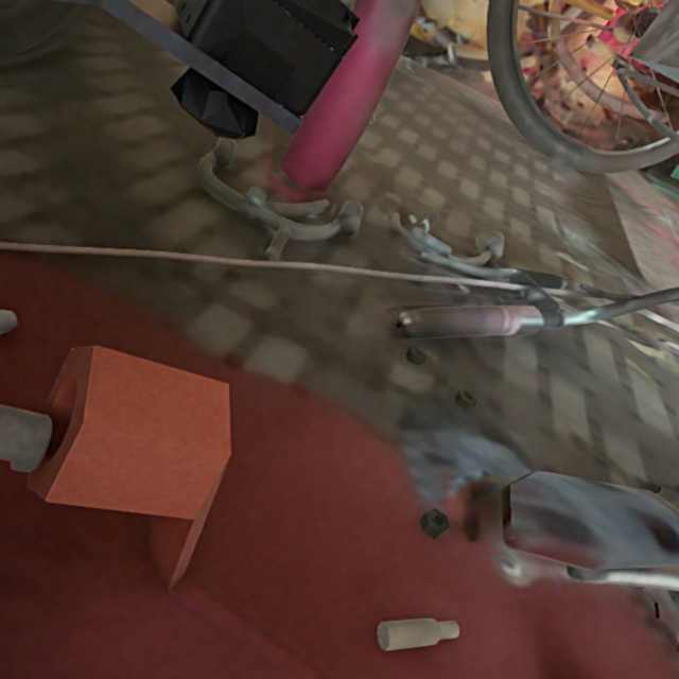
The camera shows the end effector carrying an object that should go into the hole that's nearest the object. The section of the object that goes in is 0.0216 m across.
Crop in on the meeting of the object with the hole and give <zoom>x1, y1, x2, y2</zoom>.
<zoom>0, 320, 210, 530</zoom>
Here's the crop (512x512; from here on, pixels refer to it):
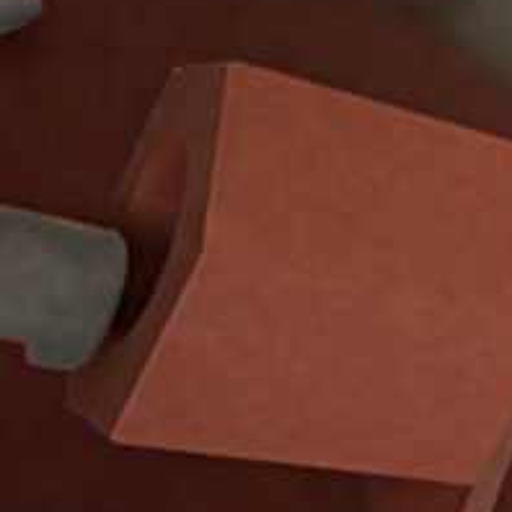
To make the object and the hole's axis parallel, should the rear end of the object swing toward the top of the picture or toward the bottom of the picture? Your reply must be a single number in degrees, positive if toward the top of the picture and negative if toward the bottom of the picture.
-1
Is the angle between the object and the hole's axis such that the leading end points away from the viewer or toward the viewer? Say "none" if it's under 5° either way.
none
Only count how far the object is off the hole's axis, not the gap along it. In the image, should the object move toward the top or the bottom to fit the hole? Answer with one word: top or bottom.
top
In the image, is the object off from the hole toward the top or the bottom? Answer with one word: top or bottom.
bottom
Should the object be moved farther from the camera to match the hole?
No
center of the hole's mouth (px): (143, 237)
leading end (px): (101, 301)
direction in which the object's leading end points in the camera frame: [0.73, 0.32, 0.60]
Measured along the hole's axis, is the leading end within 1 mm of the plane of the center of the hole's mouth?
yes
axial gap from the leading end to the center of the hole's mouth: 0.7 mm
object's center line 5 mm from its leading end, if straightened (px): (54, 293)
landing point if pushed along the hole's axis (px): (107, 303)
